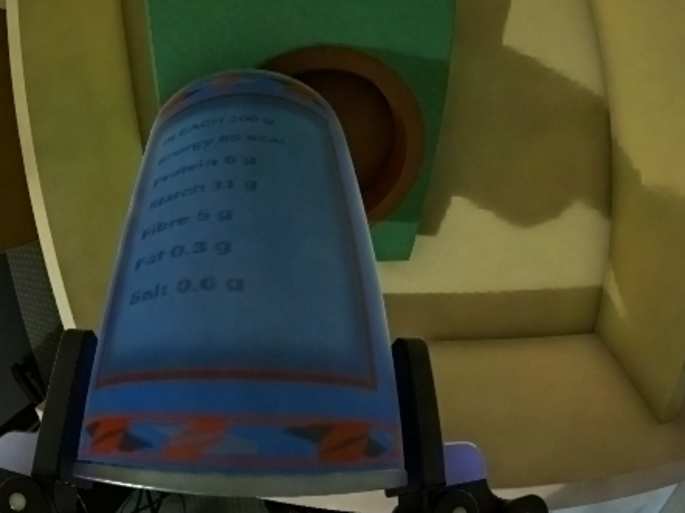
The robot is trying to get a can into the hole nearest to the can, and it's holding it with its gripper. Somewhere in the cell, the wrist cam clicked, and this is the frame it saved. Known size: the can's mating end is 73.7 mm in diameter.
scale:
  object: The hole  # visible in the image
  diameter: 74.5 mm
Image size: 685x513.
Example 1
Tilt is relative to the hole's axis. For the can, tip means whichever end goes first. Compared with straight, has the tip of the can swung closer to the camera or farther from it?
closer
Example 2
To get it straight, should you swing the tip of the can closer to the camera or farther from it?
farther
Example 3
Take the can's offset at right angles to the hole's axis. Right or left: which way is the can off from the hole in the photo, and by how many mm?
Left, 30 mm
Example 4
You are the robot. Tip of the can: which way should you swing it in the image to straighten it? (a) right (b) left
b
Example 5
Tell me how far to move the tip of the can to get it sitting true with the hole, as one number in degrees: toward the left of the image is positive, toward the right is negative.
5°
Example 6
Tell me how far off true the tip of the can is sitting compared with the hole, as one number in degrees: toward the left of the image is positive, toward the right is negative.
-5°
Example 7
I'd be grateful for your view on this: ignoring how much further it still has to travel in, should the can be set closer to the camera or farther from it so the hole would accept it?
farther
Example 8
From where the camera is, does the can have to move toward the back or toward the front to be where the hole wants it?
back
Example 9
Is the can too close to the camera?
Yes.
